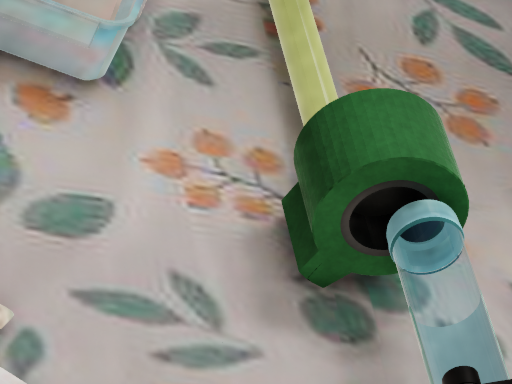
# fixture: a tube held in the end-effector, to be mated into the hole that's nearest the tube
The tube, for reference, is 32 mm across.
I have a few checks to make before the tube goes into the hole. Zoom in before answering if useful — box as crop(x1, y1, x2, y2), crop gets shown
crop(222, 94, 512, 384)
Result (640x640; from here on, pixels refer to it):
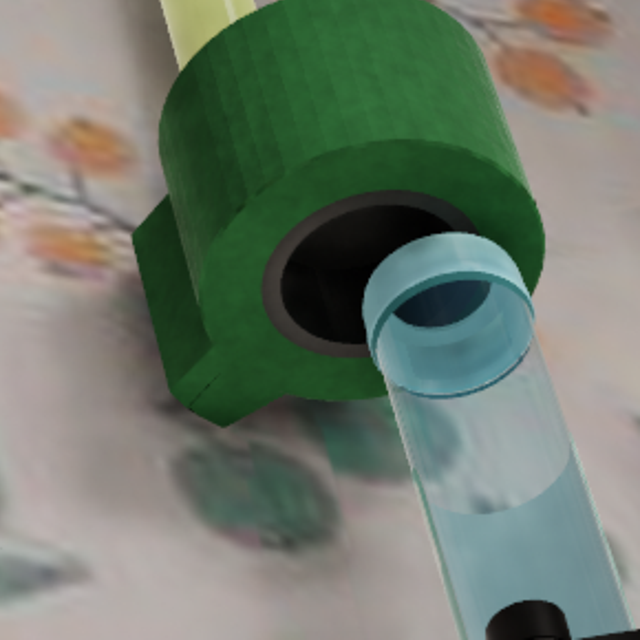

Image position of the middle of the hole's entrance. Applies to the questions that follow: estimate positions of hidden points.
[373, 275]

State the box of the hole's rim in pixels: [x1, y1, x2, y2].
[280, 205, 465, 343]

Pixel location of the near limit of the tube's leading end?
[422, 233]

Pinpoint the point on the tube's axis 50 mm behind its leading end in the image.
[495, 468]

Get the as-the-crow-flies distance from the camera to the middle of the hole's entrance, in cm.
87.4 cm

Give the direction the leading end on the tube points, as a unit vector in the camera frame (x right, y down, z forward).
[-0.15, -0.65, 0.75]

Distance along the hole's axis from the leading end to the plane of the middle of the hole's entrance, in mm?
4 mm

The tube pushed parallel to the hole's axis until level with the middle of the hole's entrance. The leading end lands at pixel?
[434, 273]

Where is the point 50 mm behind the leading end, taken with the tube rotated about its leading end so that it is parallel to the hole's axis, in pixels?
[497, 472]

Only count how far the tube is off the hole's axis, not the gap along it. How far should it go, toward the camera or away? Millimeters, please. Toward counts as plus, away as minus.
+5 mm

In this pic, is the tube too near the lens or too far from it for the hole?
Too far

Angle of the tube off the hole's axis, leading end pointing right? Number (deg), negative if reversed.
0

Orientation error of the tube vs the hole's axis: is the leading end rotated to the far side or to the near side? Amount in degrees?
Far side, 1°
